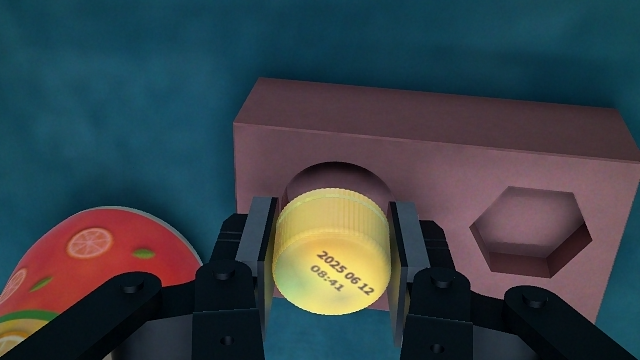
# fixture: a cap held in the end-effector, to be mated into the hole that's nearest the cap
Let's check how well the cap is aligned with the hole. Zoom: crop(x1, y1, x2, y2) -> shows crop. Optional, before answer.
crop(200, 90, 470, 360)
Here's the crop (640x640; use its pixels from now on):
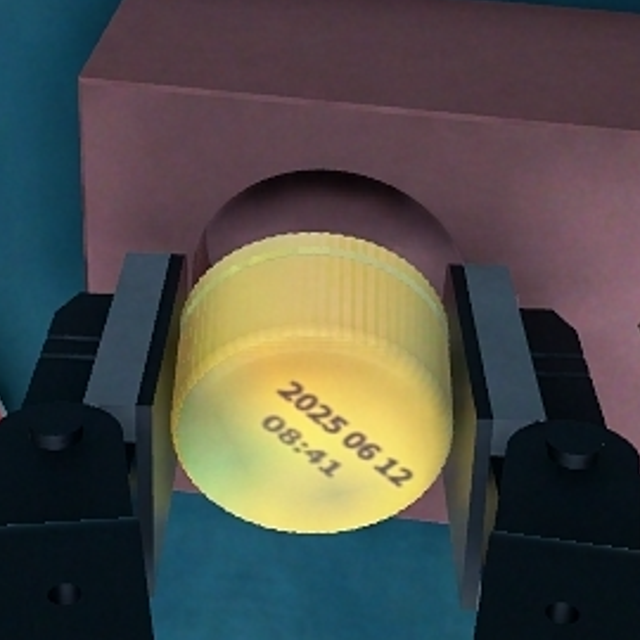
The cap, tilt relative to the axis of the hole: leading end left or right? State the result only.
left
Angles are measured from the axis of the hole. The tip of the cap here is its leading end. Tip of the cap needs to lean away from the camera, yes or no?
Yes
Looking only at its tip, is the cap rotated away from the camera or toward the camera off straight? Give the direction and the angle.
Toward the camera, 5°
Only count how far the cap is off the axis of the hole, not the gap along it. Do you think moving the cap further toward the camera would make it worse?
Yes
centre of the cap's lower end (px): [313, 338]
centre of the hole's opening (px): [329, 291]
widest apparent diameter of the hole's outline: 279 px
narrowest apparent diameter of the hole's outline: 231 px
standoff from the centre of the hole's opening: 16.3 mm
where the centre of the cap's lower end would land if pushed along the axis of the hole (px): [330, 262]
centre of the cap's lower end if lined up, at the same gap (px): [312, 368]
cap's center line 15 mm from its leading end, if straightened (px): [295, 419]
